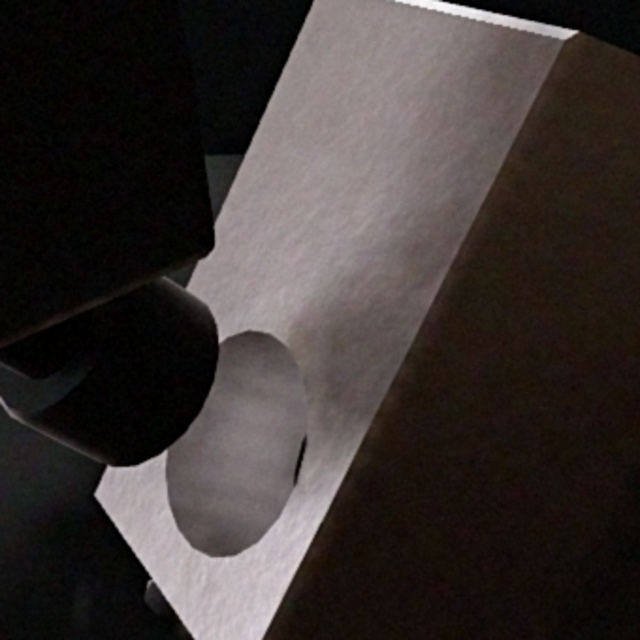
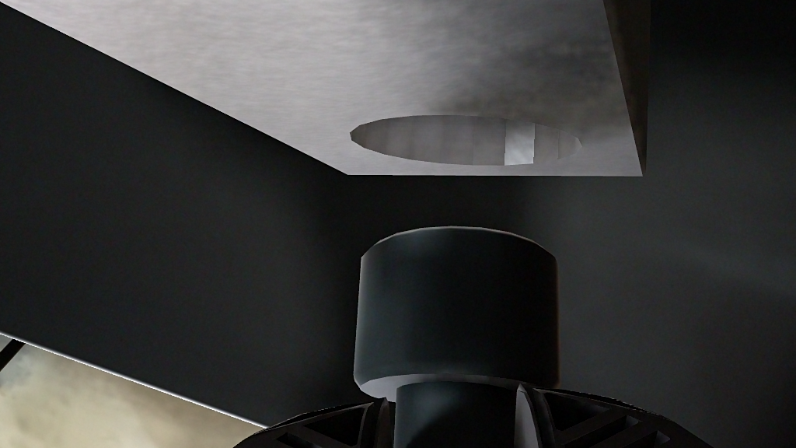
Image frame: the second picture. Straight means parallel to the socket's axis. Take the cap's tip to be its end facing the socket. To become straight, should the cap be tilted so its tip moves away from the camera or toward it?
It should be tilted so its tip moves toward the camera.

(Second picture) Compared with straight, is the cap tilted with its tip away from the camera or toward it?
It's tilted with its tip away from the camera.

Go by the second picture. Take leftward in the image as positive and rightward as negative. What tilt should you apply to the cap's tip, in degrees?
-2°

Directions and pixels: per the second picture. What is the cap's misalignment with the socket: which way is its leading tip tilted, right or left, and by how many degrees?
Left, 2 degrees

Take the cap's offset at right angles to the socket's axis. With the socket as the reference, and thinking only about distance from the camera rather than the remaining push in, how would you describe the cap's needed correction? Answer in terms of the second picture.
Further from the camera

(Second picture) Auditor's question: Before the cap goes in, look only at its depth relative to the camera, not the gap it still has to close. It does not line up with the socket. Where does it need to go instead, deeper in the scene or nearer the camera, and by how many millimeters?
Deeper in the scene, 5 mm
